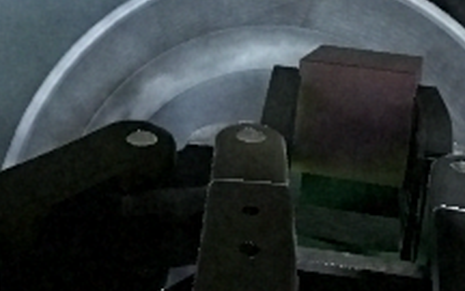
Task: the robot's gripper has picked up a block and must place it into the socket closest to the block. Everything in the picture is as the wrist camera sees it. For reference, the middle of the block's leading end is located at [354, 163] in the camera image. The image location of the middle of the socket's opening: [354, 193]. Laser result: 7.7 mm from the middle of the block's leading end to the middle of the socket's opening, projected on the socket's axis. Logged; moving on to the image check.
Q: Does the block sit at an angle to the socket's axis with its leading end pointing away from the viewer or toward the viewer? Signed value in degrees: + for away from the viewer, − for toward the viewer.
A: 0
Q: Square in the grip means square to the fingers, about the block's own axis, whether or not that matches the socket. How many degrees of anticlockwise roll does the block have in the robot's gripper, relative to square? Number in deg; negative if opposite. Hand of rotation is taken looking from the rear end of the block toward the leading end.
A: -10
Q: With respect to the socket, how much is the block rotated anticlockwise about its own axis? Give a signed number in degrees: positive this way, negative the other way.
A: -10
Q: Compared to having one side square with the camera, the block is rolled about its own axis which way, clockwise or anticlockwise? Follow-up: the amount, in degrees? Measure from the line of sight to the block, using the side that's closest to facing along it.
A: Clockwise, 7°
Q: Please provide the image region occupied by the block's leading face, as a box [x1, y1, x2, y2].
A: [289, 142, 412, 188]
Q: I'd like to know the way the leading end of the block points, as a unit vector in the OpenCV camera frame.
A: [-0.09, 0.98, 0.15]
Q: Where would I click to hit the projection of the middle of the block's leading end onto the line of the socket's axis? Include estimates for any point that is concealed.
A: [359, 162]
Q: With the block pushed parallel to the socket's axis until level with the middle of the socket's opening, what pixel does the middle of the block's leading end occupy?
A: [349, 195]
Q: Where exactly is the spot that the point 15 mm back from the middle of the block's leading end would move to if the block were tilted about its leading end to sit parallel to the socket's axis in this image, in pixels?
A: [363, 101]
